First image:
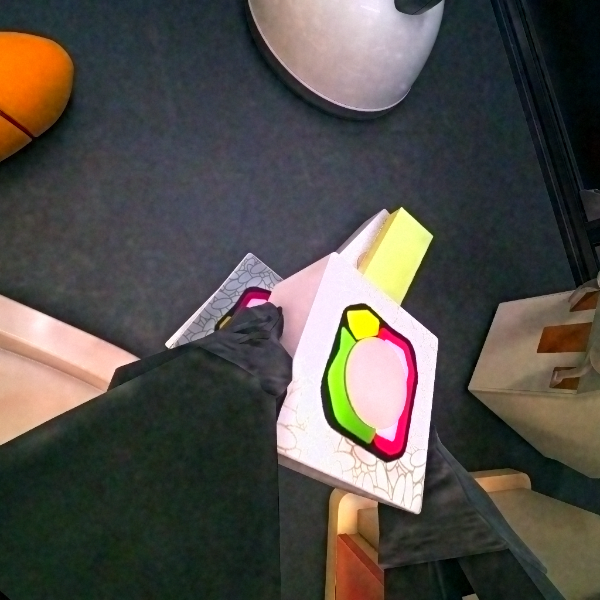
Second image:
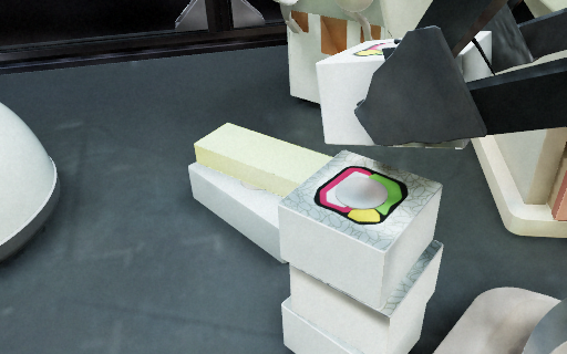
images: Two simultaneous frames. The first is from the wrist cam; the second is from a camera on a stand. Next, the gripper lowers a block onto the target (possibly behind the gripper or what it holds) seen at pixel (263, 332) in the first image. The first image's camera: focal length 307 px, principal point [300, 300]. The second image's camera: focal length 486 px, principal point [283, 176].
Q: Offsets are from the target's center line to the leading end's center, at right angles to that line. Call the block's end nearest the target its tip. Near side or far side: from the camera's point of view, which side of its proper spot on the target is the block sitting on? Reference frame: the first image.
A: Far side
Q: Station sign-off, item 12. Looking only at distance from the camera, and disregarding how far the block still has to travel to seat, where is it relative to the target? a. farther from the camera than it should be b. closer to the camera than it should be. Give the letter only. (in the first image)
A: a
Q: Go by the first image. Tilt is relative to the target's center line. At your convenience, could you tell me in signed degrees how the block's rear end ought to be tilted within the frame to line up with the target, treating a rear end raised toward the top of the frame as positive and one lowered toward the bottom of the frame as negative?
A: -7°
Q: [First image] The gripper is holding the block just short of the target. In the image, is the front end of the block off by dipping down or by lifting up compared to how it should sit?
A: down
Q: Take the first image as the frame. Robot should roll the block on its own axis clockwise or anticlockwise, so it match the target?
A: clockwise
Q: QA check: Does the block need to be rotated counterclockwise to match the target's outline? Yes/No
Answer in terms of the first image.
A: No
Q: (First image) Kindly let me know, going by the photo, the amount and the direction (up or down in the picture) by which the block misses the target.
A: Down, 14 mm
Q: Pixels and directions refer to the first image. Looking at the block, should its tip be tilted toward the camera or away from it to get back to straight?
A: away
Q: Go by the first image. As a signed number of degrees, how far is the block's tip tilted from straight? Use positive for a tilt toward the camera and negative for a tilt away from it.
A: +13°
